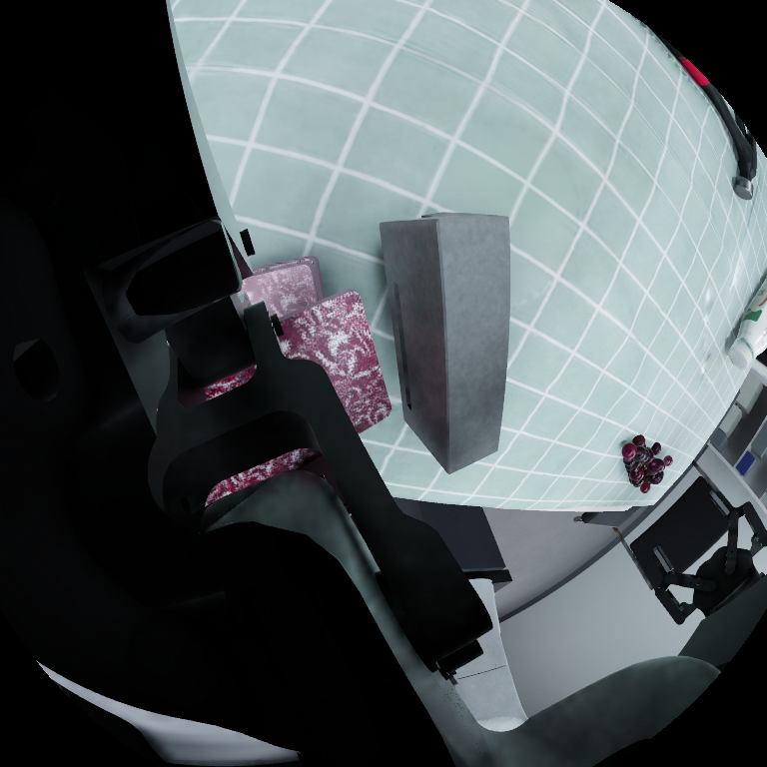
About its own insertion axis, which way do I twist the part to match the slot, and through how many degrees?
Clockwise, through 4 degrees.
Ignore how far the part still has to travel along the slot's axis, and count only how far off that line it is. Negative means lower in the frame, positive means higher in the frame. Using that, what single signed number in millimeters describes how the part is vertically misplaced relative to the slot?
+1.9 mm
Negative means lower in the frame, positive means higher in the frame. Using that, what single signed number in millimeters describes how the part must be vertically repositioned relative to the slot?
-1.9 mm
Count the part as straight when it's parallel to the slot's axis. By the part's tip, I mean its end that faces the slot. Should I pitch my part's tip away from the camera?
No.
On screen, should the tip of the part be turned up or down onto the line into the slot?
down
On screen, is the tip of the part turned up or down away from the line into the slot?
up
